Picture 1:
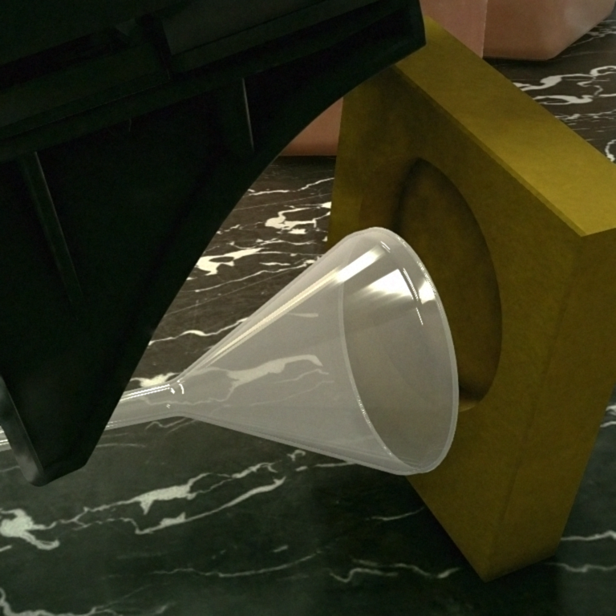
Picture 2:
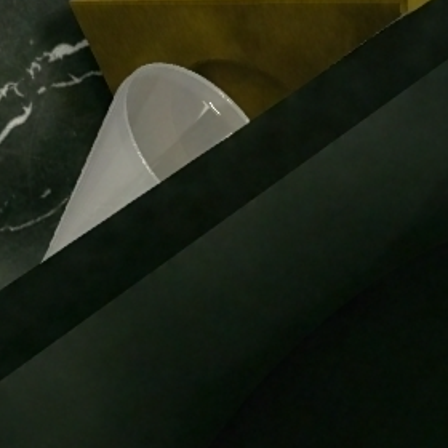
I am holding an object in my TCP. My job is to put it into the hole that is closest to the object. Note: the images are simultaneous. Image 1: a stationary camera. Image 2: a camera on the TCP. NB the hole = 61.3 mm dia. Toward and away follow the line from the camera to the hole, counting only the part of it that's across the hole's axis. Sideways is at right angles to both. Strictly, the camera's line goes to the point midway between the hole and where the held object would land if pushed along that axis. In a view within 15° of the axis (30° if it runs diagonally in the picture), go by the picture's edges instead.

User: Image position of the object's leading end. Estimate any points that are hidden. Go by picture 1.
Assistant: (394, 350)
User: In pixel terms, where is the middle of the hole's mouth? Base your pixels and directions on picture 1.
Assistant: (423, 284)
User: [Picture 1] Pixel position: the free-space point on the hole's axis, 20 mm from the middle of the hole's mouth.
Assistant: (348, 304)
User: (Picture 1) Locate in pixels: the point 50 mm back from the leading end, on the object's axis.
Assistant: (198, 393)
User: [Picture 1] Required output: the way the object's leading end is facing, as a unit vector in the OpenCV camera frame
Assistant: [0.91, -0.18, 0.36]
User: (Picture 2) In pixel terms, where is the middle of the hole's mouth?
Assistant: (253, 156)
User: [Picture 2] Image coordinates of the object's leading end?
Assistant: (194, 154)
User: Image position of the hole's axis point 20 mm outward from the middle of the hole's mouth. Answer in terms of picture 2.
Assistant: (207, 203)
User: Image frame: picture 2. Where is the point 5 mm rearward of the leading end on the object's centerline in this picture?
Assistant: (183, 163)
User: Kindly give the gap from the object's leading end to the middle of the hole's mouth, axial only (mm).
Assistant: 5.0 mm
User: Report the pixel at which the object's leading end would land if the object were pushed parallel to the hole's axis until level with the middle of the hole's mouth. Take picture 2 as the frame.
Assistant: (205, 144)
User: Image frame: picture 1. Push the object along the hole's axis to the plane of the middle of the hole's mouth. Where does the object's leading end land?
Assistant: (412, 345)
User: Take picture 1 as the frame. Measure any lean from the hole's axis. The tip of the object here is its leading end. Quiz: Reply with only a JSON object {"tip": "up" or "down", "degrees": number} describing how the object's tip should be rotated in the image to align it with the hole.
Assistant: {"tip": "up", "degrees": 3}
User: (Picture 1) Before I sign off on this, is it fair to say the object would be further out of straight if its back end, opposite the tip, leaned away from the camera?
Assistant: Yes
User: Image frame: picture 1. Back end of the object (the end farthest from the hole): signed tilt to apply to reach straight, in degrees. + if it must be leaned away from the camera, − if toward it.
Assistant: -2°
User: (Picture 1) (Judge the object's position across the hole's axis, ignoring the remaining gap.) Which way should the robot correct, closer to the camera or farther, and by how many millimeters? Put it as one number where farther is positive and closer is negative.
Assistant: -13.1 mm
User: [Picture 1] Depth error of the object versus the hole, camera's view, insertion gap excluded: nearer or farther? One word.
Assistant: farther
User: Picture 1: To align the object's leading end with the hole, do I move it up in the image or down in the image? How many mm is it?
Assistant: Up, 13.1 mm
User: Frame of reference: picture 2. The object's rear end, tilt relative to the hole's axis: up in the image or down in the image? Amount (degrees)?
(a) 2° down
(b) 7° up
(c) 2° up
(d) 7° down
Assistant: c
